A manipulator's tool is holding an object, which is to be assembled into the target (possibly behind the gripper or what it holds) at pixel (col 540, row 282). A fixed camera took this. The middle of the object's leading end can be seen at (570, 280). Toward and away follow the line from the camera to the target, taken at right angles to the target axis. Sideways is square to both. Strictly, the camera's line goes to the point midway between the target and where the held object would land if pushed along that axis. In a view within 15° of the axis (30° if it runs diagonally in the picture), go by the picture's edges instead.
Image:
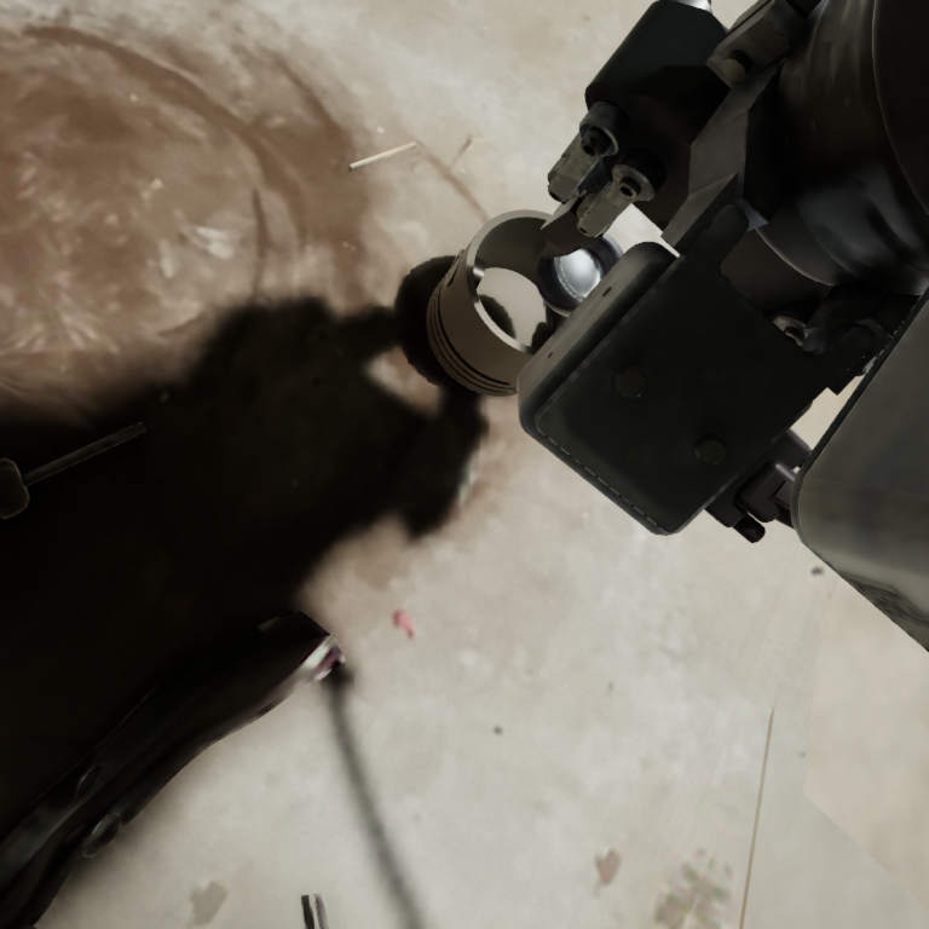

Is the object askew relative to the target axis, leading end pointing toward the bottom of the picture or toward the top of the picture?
Up

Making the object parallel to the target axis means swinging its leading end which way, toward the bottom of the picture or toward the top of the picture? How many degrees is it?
Down, 4.0°
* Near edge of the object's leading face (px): (545, 304)
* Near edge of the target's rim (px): (495, 324)
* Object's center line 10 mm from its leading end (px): (583, 270)
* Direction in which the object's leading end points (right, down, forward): [-0.38, 0.16, 0.91]
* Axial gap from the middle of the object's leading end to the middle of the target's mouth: 18.0 mm
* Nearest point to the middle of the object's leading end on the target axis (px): (561, 261)
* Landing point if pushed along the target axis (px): (548, 300)
